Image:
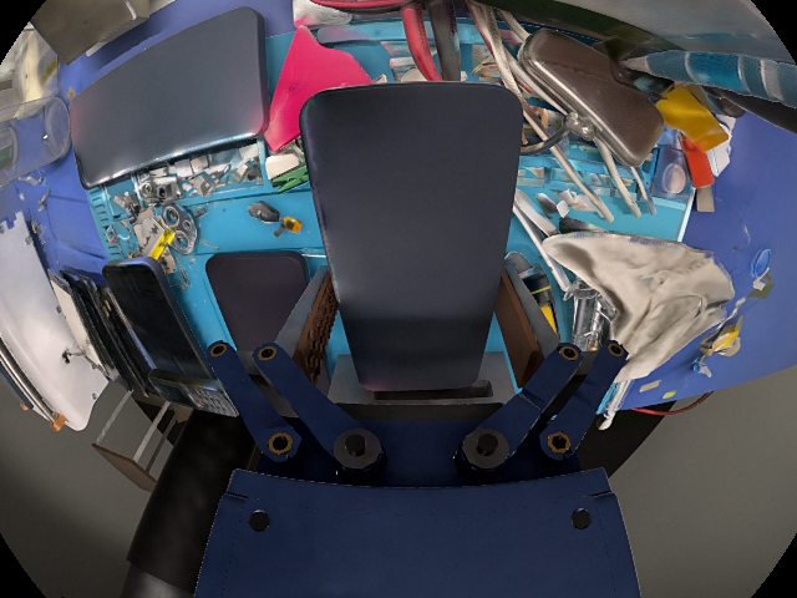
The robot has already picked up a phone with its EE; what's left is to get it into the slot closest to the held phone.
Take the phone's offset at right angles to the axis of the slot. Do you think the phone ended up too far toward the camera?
No
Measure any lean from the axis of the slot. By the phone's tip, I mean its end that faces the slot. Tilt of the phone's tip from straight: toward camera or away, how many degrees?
Away, 9°
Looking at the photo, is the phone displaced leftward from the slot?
Yes
